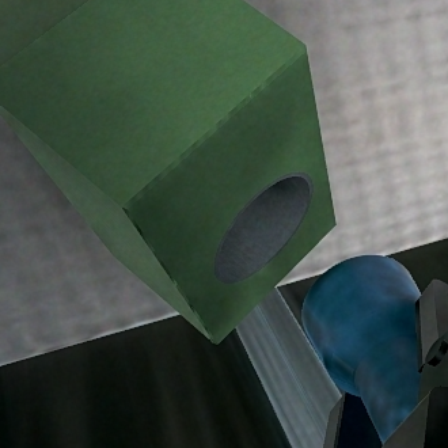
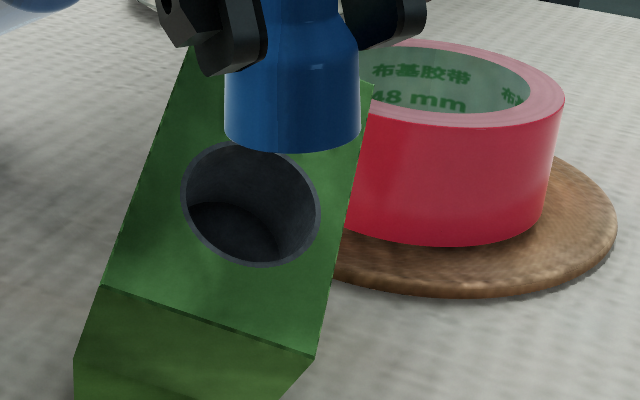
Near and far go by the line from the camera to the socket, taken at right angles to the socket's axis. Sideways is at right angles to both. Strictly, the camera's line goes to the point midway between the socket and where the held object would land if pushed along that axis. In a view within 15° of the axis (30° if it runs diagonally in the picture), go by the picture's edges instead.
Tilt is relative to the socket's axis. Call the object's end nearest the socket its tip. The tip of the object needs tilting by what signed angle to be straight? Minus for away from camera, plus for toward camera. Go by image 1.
+35.7°

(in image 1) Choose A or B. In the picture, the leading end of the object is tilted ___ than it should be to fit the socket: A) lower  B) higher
B

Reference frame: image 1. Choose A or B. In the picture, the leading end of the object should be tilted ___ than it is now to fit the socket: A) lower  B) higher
A
